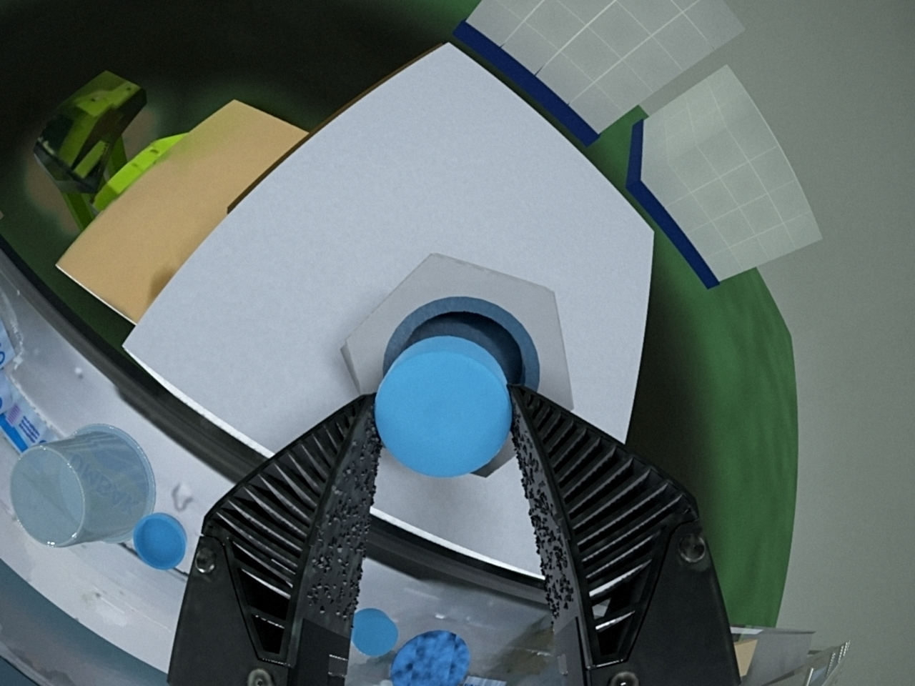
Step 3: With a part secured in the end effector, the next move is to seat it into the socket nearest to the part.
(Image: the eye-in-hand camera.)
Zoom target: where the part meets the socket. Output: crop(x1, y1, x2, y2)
crop(320, 220, 610, 510)
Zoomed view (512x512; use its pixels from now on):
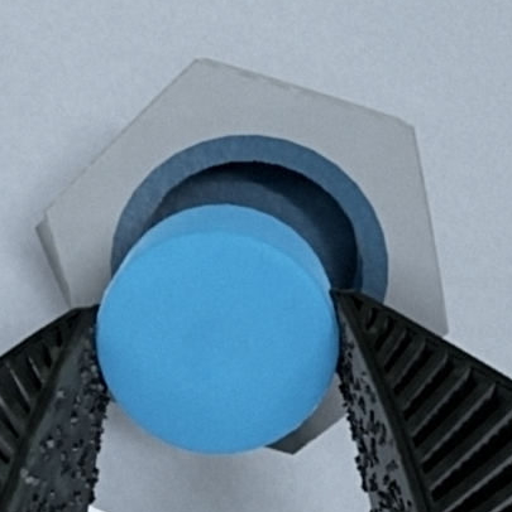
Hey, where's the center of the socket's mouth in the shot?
(248, 274)
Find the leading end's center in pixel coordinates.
(222, 314)
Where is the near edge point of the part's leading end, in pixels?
(243, 206)
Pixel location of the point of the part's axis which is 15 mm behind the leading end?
(215, 348)
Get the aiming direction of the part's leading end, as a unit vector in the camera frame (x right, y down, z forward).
[0.03, -0.16, 0.99]
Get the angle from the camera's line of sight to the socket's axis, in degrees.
18 degrees
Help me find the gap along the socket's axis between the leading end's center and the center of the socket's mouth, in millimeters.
13.0 mm
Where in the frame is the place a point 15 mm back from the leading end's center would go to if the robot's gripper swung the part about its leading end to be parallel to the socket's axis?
(212, 355)
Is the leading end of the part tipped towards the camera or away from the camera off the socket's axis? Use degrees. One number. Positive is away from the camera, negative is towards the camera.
4
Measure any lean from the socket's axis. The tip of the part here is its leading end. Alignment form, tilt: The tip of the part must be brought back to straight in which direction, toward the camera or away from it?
The tip must be brought back 4° toward the camera.
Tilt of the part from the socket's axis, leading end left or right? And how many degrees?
Left, 1 degree
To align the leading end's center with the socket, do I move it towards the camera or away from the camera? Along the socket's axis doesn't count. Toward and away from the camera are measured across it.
Towards
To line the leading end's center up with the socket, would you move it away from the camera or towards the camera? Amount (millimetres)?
Towards, 2.7 mm
